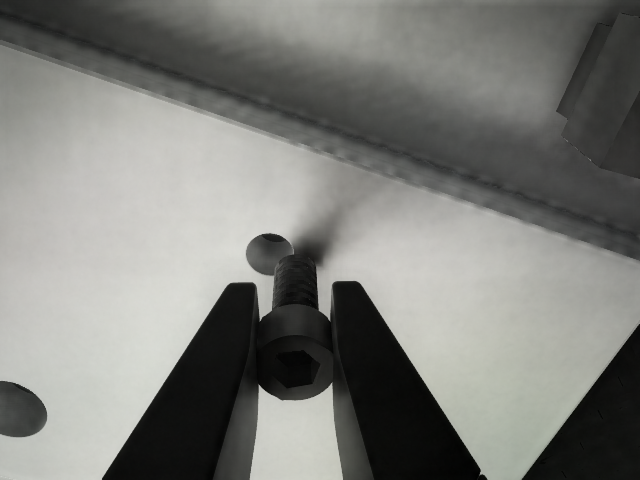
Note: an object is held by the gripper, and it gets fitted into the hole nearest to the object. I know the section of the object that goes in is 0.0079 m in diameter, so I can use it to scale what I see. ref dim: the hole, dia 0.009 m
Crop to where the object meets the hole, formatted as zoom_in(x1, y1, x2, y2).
zoom_in(220, 190, 400, 370)
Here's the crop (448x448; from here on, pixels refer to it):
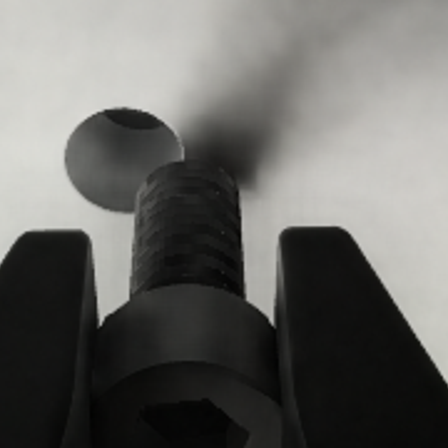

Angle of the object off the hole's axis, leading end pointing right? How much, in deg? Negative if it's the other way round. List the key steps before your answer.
Leading end at (188, 201)
20 mm back along its center line: (187, 360)
If it were straight, that would be at (170, 362)
The difference has a component of 16.4 px right
At about 15.8 px/mm, that's 16.4 / 15.8 = 1.0 mm
Its tail end leans asin(1.0 / 20) = 3° that way, so its leading end points left
Answer: -3

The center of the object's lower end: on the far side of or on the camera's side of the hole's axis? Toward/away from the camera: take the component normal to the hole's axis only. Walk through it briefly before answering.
Leading end at (188, 201), hole at (124, 162)
Gap along the axis ≈ 2.4 mm
Pushed straight in, it lands at (189, 185)
Its miss has a component of 13.6 px away from the camera
Scale that way ≈ 11.27 px/mm
Offset = 13.6 / 11.27 = 1.2 mm
Answer: Far side

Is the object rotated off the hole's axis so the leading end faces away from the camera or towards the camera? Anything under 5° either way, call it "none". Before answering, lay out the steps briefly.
If it were straight, the object would be seen about 31° from end-on
It's seen about 30° from end-on
Its tail end leans 31 - 30 = 1° towards the camera, so its leading end points away from the camera
Answer: none

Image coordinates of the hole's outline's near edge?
(131, 110)

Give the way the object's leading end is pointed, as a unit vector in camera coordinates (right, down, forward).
[-0.04, -0.46, 0.89]

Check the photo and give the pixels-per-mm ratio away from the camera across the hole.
11.3
